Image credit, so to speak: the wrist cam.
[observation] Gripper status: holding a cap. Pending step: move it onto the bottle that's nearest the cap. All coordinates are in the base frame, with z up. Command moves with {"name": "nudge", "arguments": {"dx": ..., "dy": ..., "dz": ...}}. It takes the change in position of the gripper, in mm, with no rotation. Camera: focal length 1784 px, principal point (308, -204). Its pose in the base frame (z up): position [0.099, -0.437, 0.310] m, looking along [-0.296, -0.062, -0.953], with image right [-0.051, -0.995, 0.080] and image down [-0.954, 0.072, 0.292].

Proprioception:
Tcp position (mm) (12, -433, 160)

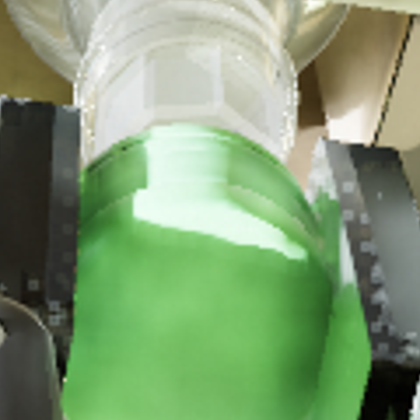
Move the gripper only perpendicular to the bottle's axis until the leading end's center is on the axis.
{"name": "nudge", "arguments": {"dx": -2, "dy": -1, "dz": 0}}

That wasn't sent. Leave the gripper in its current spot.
{"name": "nudge", "arguments": {"dx": 0, "dy": 0, "dz": 0}}
